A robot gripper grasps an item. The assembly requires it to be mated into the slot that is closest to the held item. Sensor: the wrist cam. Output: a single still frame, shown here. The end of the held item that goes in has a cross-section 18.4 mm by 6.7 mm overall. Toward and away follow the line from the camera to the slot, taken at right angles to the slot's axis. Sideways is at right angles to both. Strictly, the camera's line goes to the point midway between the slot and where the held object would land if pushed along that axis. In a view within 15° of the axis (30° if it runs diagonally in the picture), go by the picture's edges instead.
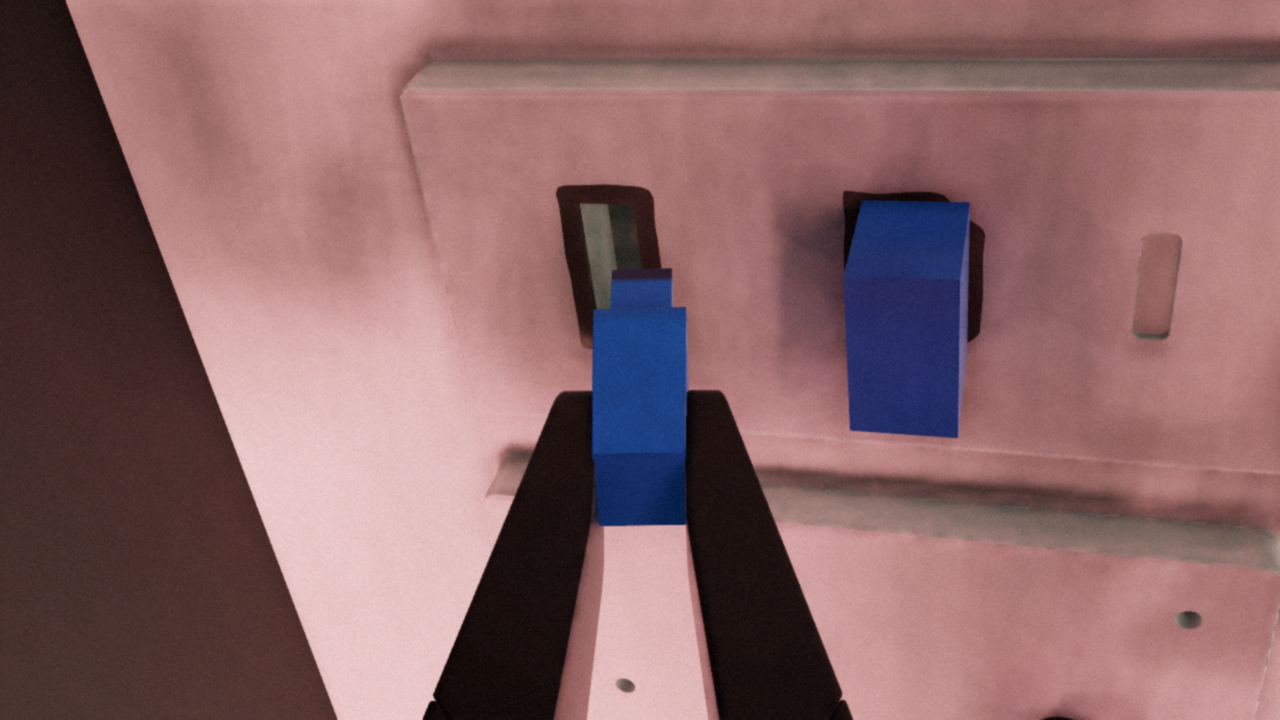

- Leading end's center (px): [645, 336]
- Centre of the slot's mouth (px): [615, 271]
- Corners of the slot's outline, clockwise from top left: [576, 202], [634, 204], [652, 335], [597, 332]
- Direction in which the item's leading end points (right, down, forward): [0.02, -0.60, 0.80]
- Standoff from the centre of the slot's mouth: 17 mm
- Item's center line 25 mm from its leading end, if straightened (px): [580, 478]
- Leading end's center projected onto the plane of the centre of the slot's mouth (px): [681, 261]

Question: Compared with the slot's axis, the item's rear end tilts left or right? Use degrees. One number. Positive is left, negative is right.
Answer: -13

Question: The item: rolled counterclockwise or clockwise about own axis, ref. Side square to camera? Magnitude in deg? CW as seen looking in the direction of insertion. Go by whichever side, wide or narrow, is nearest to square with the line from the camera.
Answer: Counterclockwise, 4°

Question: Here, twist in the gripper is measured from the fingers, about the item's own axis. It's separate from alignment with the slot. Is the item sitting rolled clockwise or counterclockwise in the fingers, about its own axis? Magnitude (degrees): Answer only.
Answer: Counterclockwise, 1°

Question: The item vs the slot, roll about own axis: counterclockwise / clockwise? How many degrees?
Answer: Clockwise, 4°

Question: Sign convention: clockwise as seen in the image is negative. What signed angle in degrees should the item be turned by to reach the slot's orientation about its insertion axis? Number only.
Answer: 4

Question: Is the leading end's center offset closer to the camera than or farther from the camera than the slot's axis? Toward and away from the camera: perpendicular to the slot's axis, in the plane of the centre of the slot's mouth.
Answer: Closer

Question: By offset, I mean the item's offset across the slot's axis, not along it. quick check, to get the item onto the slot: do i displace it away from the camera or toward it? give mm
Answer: away from the camera, 6 mm
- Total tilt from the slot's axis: 14°
